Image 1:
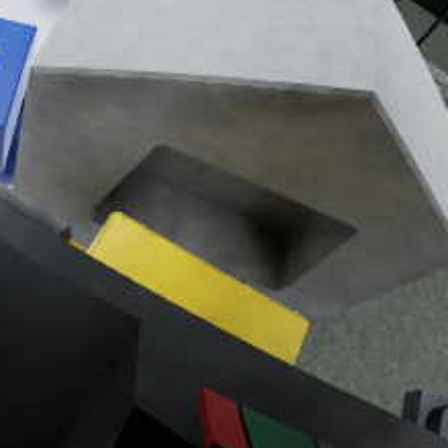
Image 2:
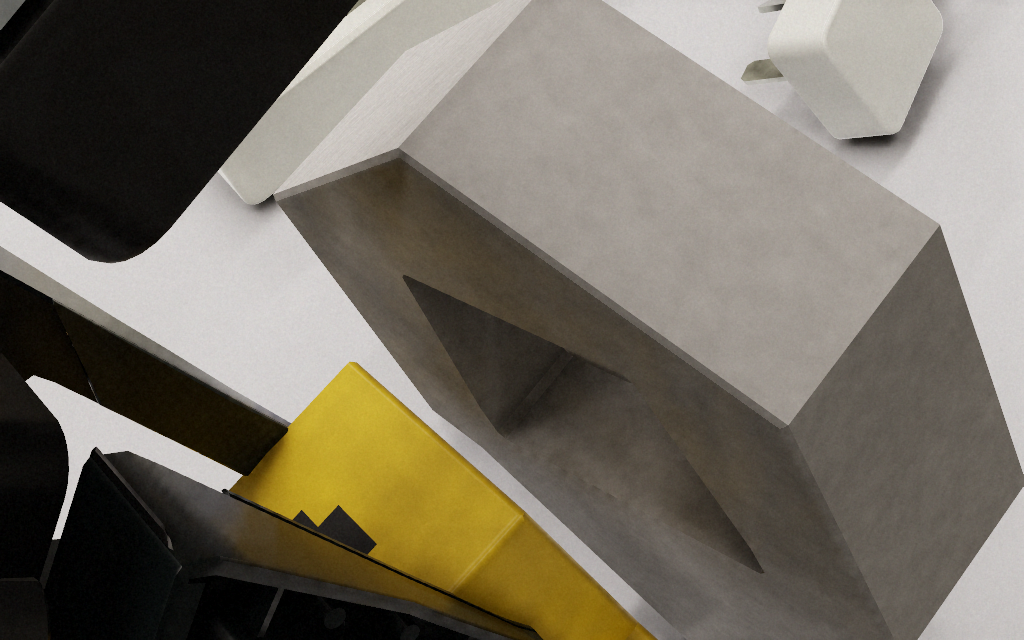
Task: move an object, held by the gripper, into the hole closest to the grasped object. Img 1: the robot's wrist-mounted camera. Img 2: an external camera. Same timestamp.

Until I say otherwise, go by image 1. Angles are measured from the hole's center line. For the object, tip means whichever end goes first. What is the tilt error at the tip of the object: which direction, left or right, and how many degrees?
Right, 11°
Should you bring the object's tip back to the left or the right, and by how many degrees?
The left, 11°
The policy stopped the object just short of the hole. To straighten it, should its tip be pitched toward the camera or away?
Its tip should be pitched away from the camera.
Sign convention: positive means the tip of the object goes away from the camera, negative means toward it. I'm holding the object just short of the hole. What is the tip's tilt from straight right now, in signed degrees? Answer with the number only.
-3
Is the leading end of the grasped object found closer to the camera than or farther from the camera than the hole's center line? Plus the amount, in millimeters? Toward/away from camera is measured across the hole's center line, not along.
farther, 4 mm
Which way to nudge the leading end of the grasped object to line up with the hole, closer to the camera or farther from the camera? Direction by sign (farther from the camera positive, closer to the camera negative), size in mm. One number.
-4
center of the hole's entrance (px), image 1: [220, 229]
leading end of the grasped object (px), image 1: [183, 285]
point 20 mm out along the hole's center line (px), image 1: [200, 311]
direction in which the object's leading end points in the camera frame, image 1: [0.41, -0.79, 0.45]
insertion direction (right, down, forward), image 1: [0.23, -0.83, 0.51]
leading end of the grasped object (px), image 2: [507, 501]
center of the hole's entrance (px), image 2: [569, 417]
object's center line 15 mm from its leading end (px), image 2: [436, 579]
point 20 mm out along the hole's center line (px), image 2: [482, 525]
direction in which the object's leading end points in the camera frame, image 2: [0.68, -0.73, 0.10]
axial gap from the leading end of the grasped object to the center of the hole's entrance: 14 mm
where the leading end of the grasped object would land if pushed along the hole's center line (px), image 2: [565, 429]
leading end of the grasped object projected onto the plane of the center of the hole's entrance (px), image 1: [197, 231]
